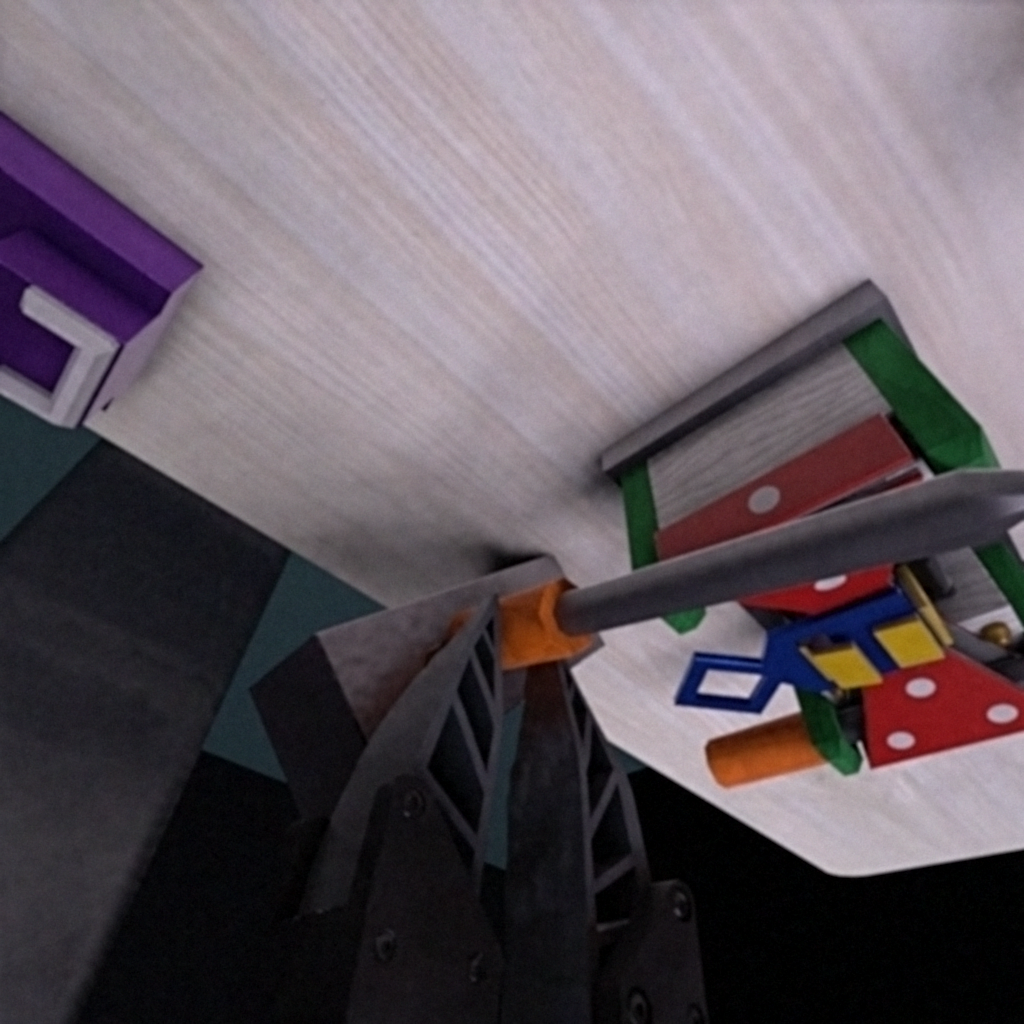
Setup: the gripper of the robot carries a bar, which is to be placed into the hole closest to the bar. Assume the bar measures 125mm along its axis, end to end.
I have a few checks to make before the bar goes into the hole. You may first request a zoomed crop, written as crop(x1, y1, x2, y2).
crop(390, 450, 670, 730)
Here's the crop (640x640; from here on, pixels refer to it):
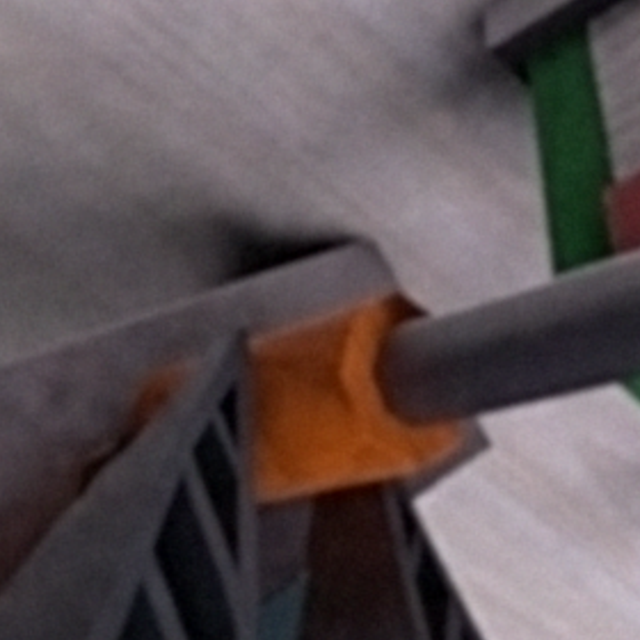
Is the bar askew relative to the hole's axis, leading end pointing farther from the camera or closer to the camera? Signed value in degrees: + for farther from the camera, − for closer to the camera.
12
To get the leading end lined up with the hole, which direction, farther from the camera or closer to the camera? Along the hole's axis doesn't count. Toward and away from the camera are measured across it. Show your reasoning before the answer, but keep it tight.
Leading end at (186, 438), hole at (141, 516)
Gap along the axis ≈ 3.9 mm
Pushed straight in, it lands at (166, 450)
Its miss has a component of 54.2 px farther from the camera
Scale that way ≈ 5.94 px/mm
Offset = 54.2 / 5.94 = 9.1 mm
Final answer: Closer
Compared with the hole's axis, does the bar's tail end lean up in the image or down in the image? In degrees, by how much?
10 degrees down
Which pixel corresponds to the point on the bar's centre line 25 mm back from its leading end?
(320, 401)
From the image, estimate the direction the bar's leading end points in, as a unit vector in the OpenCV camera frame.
[-0.63, 0.31, 0.71]
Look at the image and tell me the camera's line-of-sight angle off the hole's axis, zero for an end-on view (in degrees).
44
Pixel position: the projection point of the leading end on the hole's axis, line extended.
(162, 503)
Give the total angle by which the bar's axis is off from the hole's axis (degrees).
16
